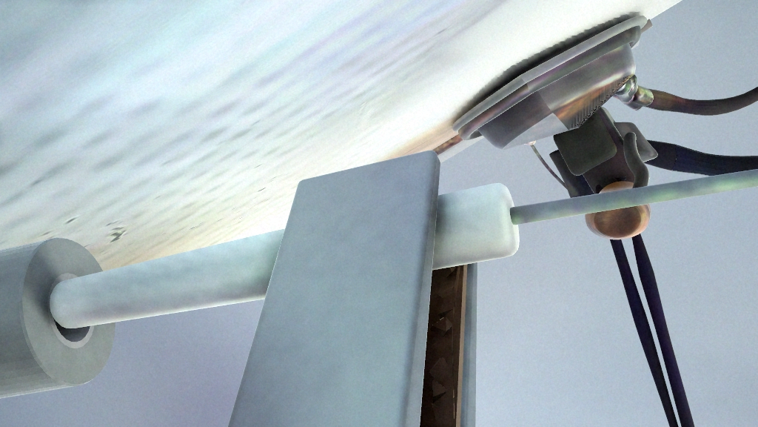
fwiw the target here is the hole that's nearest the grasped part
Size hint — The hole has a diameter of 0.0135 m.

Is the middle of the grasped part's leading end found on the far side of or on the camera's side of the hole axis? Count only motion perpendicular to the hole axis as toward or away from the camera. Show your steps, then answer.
Leading end at (62, 305), hole at (72, 310)
Gap along the axis ≈ 1.4 mm
Pushed straight in, it lands at (57, 306)
Its miss has a component of 14.3 px towards the camera
Scale that way ≈ 2.97 px/mm
Offset = 14.3 / 2.97 = 4.8 mm
=> camera's side
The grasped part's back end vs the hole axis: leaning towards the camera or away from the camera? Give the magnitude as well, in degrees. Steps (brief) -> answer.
If it were straight, the grasped part would be seen about 54° from end-on
It's seen about 51° from end-on
Its back end leans 54 - 51 = 3° towards the camera, so its leading end points away from the camera
=> towards, 3 degrees
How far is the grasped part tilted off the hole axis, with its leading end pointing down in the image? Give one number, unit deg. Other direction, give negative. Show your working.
Leading end at (62, 305)
50 mm back along its center line: (276, 265)
If it were straight, that would be at (282, 263)
The difference has a component of 1.1 px down in the image
At about 5.24 px/mm, that's 1.1 / 5.24 = 0.2 mm
Its back end leans asin(0.2 / 50) = 0° that way
=> 0
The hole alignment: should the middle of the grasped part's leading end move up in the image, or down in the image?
down
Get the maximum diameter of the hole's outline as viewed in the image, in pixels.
63 px
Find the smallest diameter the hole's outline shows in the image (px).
39 px
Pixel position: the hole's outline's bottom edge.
(77, 341)
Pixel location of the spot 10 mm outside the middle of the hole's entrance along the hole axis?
(112, 302)
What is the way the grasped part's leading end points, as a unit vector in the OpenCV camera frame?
[-0.93, 0.19, 0.33]
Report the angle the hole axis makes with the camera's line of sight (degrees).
54 degrees
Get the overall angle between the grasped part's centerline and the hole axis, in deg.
3 degrees
